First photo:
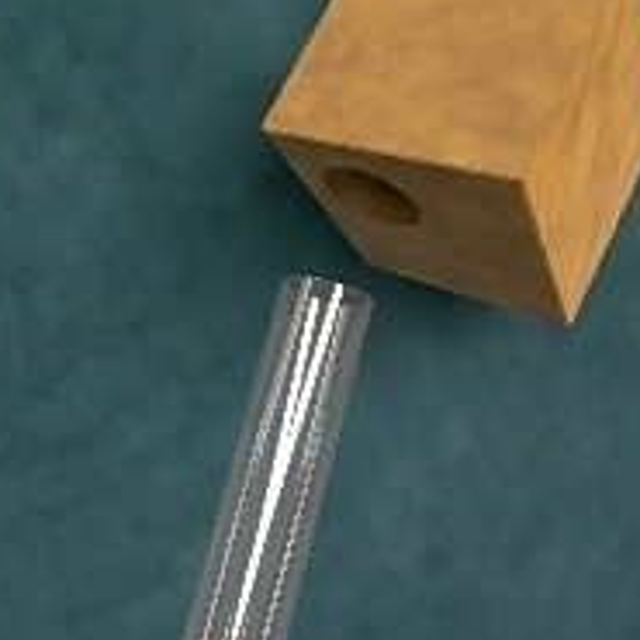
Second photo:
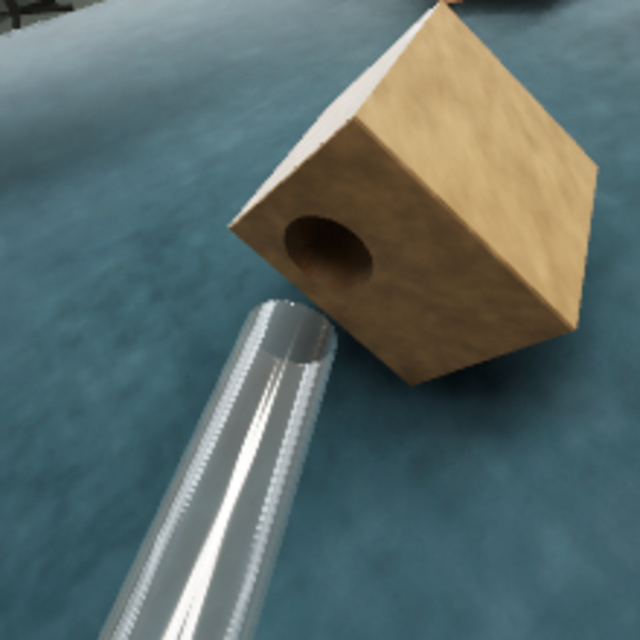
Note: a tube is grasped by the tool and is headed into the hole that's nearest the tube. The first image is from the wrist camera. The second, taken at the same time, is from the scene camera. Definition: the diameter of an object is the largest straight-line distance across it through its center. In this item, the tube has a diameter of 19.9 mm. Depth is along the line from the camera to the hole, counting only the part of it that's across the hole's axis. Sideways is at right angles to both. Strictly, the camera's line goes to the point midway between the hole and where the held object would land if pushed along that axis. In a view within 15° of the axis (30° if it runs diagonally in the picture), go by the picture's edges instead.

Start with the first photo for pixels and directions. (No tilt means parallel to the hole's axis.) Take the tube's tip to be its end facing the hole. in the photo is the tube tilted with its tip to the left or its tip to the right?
left
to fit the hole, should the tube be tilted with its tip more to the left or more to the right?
right
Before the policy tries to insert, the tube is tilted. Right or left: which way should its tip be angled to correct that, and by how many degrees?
Right, 12 degrees
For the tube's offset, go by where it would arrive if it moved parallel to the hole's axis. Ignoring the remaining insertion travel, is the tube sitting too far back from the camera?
Yes.
